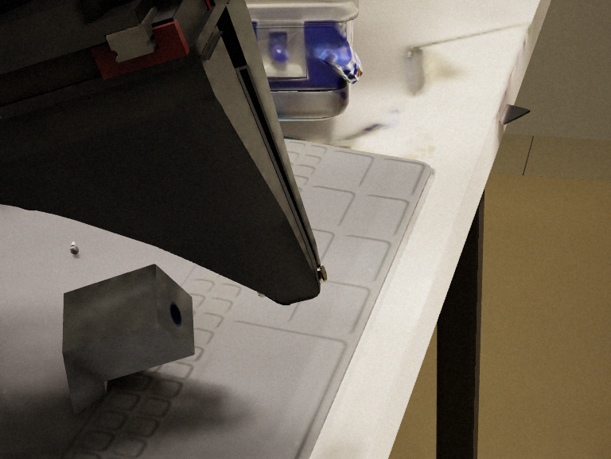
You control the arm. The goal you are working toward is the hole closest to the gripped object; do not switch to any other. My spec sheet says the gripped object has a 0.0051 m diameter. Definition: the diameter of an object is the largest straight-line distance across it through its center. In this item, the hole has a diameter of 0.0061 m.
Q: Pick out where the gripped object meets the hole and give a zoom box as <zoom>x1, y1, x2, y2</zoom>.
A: <zoom>120, 160, 380, 420</zoom>
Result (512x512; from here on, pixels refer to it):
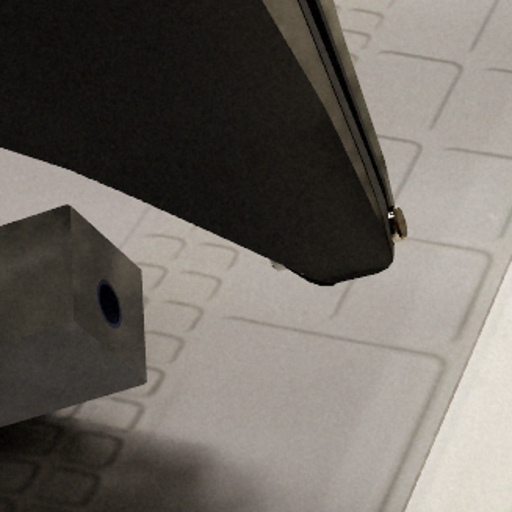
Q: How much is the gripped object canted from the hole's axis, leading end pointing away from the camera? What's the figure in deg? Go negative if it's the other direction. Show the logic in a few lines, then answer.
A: Leading end at (272, 254)
10 mm back along its center line: (338, 238)
If it were straight, that would be at (336, 234)
The difference has a component of 0.7 px further from the camera
At about 2.2 px/mm, that's 0.7 / 2.2 = 0.3 mm
Its back end leans asin(0.3 / 10) = 2° that way, so its leading end points nearer to the camera
Final answer: -2
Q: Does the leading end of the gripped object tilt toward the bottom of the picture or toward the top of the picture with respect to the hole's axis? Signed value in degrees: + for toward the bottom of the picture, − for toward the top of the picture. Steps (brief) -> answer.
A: Leading end at (272, 254)
10 mm back along its center line: (338, 238)
If it were straight, that would be at (336, 234)
The difference has a component of 3.9 px toward the bottom of the picture
At about 7.16 px/mm, that's 3.9 / 7.16 = 0.5 mm
Its back end leans asin(0.5 / 10) = 3° that way, so its leading end points toward the top of the picture
Final answer: -3
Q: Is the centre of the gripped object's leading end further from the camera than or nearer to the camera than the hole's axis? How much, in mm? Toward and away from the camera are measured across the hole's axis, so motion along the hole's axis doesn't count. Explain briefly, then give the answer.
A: Leading end at (272, 254), hole at (109, 304)
Gap along the axis ≈ 26.2 mm
Pushed straight in, it lands at (109, 305)
Its miss has a component of 0.7 px nearer to the camera
Scale that way ≈ 2.82 px/mm
Offset = 0.7 / 2.82 = 0.2 mm
Final answer: Nearer, 0.2 mm
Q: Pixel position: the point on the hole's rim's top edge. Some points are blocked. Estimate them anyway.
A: (103, 283)
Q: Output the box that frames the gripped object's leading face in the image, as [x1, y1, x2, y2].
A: [265, 237, 279, 272]
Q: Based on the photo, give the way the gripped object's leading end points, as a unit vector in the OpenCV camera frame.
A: [-0.94, 0.24, 0.26]
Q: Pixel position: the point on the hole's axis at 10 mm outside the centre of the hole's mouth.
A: (170, 285)
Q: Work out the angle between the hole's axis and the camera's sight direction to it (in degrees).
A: 66 degrees
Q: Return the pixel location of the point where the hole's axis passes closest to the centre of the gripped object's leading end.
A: (272, 253)
